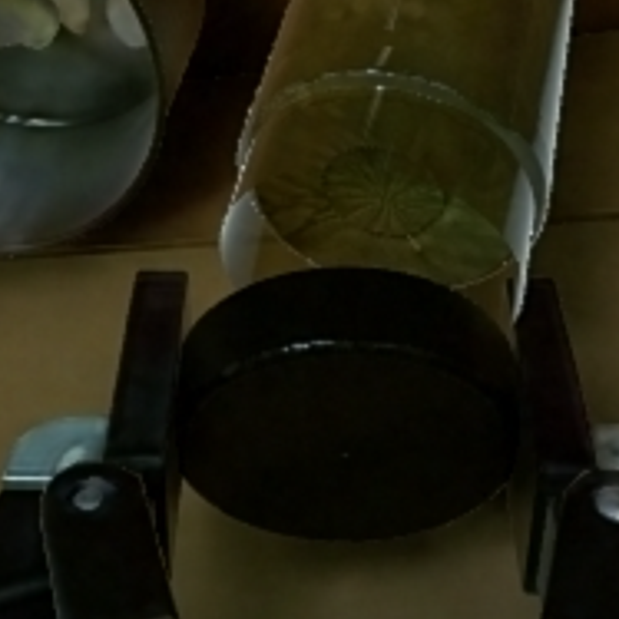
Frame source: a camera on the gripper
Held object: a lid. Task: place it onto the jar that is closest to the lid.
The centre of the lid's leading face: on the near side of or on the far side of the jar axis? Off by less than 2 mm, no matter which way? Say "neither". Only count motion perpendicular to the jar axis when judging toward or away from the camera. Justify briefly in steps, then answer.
Leading end at [345, 373], jar at [386, 200]
Gap along the axis ≈ 19.1 mm
Pushed straight on, it lands at [371, 265]
Its miss has a component of 65.8 px to the far side
Scale that way ≈ 4.63 px/mm
Offset = 65.8 / 4.63 = 14.2 mm
Answer: Far side
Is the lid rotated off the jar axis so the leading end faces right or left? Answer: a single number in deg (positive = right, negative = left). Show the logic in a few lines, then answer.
Leading end at [345, 373]
10 mm back along its center line: [346, 438]
If it were straight, that would be at [330, 437]
The difference has a component of 15.7 px right
At about 7.8 px/mm, that's 15.7 / 7.8 = 2.0 mm
Its tail end leans asin(2.0 / 10) = 12° that way, so its leading end points left
Answer: -12
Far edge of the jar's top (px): [366, 284]
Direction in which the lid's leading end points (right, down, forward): [0.01, -0.67, 0.74]
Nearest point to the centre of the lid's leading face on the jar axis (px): [359, 310]
